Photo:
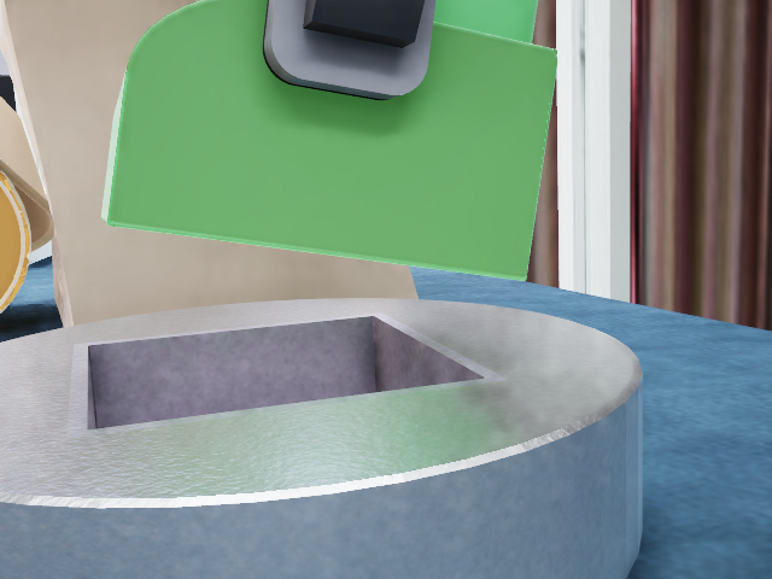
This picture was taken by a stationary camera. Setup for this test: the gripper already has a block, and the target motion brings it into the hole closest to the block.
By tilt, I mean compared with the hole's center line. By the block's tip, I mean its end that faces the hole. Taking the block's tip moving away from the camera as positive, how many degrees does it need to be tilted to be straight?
5°
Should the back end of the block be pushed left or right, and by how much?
Left, 11°
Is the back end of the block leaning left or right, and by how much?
Right, 11°
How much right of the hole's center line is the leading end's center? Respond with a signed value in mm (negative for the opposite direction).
5.8
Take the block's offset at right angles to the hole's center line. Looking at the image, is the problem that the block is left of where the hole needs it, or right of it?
It's right of it.
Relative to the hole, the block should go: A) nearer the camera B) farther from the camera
B
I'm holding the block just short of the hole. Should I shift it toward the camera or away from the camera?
I should shift it away from the camera.
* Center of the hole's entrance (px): (263, 359)
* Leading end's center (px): (287, 246)
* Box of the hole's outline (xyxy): [87, 315, 485, 430]
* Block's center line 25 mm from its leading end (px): (306, 104)
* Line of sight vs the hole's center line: 77°
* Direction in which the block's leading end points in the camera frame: [-0.14, 0.99, 0.05]
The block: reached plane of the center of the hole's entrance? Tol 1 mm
No
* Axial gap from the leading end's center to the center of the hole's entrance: 22.4 mm
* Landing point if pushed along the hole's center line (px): (295, 370)
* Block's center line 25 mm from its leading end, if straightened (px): (278, 101)
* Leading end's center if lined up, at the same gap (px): (255, 242)
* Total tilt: 12°
